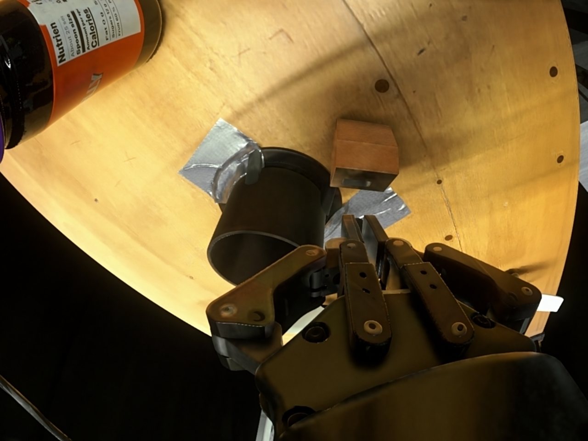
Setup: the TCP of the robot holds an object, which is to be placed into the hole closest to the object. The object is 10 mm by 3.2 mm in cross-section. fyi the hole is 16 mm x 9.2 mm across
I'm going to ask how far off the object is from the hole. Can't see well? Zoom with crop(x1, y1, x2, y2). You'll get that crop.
crop(300, 160, 400, 260)
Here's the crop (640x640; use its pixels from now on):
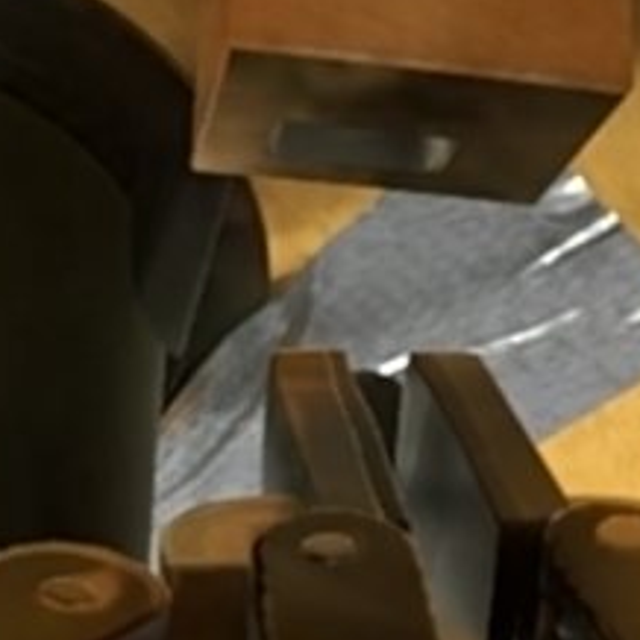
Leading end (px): (360, 373)
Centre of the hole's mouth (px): (359, 148)
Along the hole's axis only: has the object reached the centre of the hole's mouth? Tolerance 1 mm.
No
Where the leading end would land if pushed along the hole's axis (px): (367, 191)
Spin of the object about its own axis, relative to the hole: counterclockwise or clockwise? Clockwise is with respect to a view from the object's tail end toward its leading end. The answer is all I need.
Counterclockwise
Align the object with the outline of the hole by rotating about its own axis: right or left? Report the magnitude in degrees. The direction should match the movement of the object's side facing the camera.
Right, 12°
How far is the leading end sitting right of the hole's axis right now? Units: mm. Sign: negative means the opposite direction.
1
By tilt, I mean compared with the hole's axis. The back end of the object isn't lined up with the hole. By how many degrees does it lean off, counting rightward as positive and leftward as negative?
+5°
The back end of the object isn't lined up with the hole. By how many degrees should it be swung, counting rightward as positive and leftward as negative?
-5°
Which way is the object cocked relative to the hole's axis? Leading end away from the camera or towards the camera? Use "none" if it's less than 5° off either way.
none
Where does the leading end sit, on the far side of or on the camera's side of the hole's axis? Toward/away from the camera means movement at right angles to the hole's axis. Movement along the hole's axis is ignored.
Far side
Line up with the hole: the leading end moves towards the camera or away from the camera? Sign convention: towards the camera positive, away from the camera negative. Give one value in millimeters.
12
